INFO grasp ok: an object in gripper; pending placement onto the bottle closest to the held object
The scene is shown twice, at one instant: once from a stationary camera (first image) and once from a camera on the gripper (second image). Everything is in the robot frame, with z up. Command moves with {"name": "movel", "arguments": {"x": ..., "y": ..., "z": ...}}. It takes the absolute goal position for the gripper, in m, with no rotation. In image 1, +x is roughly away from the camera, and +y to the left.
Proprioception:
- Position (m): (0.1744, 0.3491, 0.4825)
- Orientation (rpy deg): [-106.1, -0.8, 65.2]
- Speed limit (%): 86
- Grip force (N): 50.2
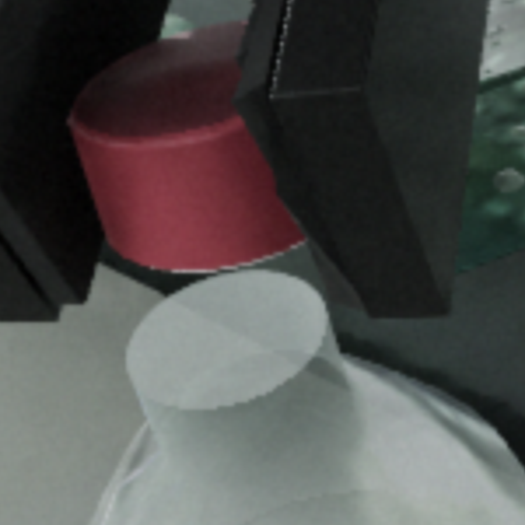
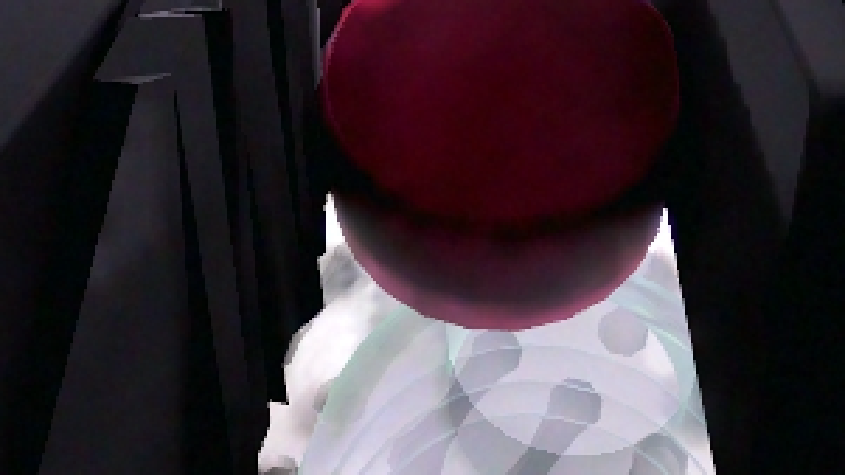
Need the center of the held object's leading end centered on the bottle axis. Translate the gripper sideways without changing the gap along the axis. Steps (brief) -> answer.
Now at (0.1744, 0.3491, 0.4825)
Move by (0.0045, 0.0054, 0.0000)
x: 0.1744 + 0.0045 = 0.1789
y: 0.3491 + 0.0054 = 0.3545
z: 0.4825 + 0.0000 = 0.4825
Final answer: {"name": "movel", "arguments": {"x": 0.1789, "y": 0.3545, "z": 0.4825}}
